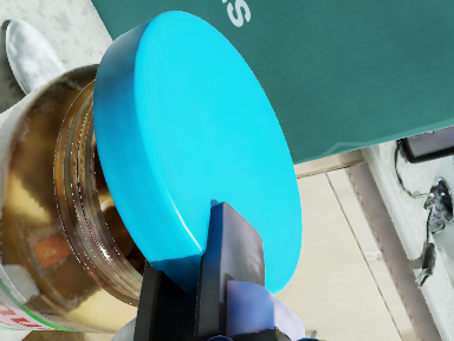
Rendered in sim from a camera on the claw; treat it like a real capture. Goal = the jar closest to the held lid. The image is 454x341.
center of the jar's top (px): (187, 176)
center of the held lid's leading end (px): (196, 162)
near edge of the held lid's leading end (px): (104, 183)
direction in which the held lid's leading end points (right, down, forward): [-0.82, 0.32, 0.47]
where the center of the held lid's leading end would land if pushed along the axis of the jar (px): (172, 169)
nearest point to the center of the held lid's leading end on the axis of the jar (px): (211, 169)
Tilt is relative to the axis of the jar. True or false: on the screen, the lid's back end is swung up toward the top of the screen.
True
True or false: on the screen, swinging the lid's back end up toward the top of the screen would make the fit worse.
True
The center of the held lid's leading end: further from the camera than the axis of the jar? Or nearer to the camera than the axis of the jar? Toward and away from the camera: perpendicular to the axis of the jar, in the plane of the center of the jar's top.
nearer
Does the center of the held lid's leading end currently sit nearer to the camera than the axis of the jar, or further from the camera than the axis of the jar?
nearer
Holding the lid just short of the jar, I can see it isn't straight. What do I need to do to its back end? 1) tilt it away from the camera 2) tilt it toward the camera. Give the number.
2
